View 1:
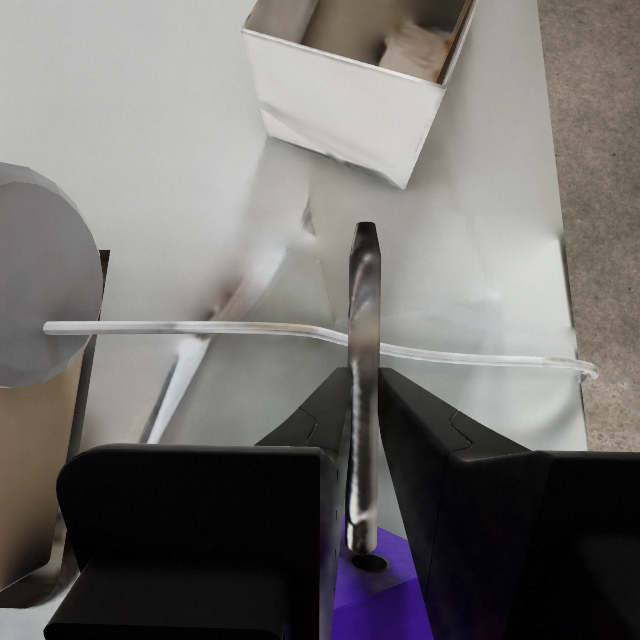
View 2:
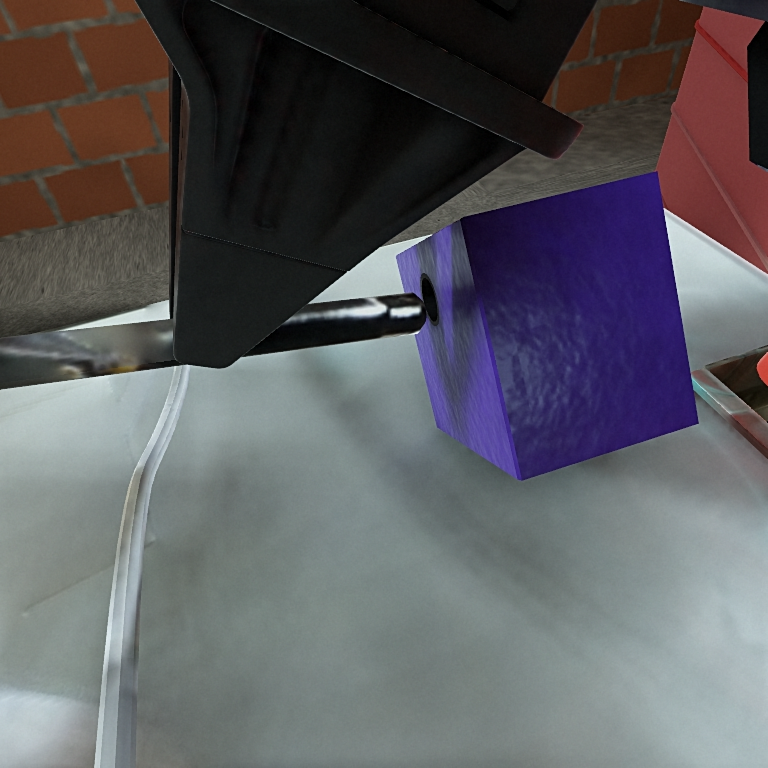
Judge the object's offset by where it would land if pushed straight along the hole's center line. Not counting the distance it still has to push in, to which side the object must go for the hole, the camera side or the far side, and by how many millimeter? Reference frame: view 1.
To the camera side, 0.8 mm.
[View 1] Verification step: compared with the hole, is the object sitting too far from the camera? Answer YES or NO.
YES
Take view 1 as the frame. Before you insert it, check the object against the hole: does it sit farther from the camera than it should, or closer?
Farther
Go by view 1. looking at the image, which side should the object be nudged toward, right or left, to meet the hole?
right
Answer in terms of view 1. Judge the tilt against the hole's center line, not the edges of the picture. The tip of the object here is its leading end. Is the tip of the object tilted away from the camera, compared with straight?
Yes
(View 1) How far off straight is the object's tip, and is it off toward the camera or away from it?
10°, away from the camera
